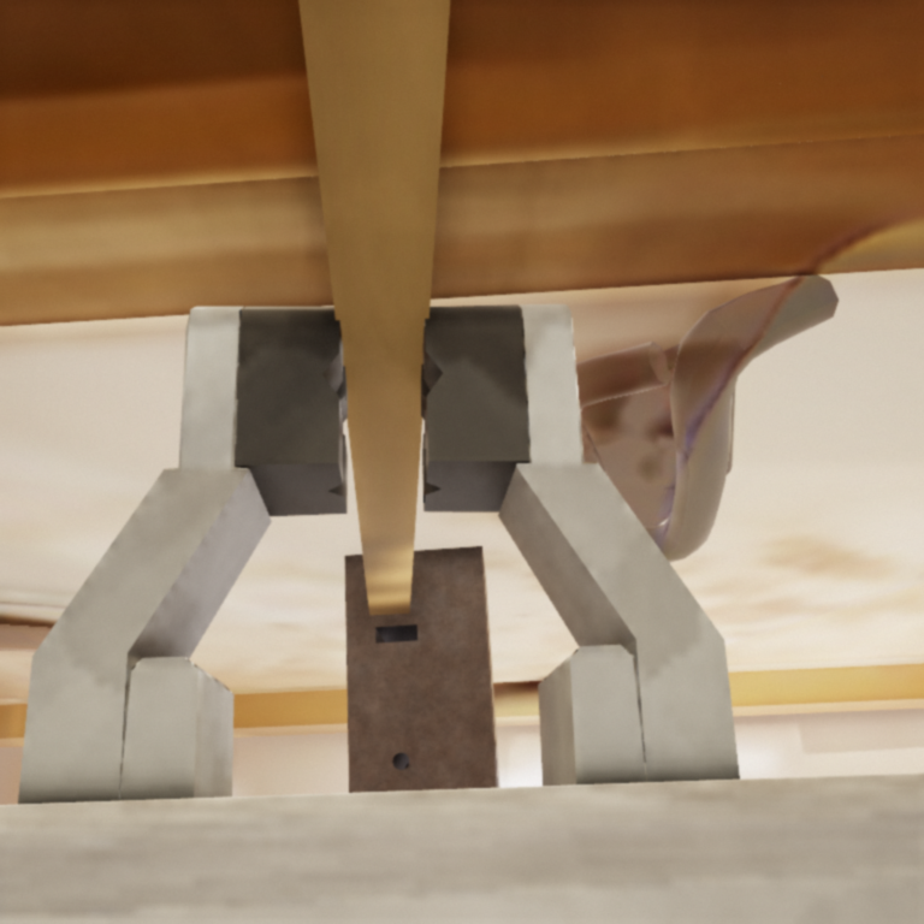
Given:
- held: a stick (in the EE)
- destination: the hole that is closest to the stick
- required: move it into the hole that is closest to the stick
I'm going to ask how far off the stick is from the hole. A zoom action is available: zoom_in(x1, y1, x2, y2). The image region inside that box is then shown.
zoom_in(330, 550, 460, 680)
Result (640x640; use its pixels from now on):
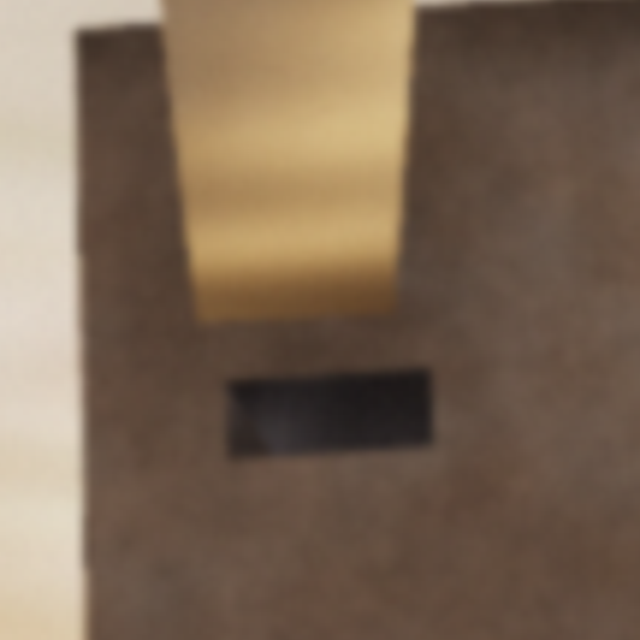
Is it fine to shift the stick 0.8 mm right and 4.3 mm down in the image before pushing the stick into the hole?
Not yet. Tilt the stick's tail end 6 deg left, pivoting on its leading end. Then make that move, and guide it straight in.
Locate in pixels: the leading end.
[294, 285]
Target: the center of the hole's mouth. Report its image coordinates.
[329, 414]
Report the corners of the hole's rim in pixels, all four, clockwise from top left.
[225, 381], [430, 367], [433, 446], [227, 460]
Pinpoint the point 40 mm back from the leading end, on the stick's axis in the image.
[289, 74]
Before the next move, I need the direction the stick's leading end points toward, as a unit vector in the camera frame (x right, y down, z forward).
[-0.06, 0.33, 0.94]
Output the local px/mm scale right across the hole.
21.1
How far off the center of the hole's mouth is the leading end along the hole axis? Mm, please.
Hard to tell from nearly end-on: roughly 4 to 29 mm. A look from the side would help.
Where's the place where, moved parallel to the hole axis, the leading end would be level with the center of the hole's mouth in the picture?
[314, 323]
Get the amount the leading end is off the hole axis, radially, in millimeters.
4.4 mm
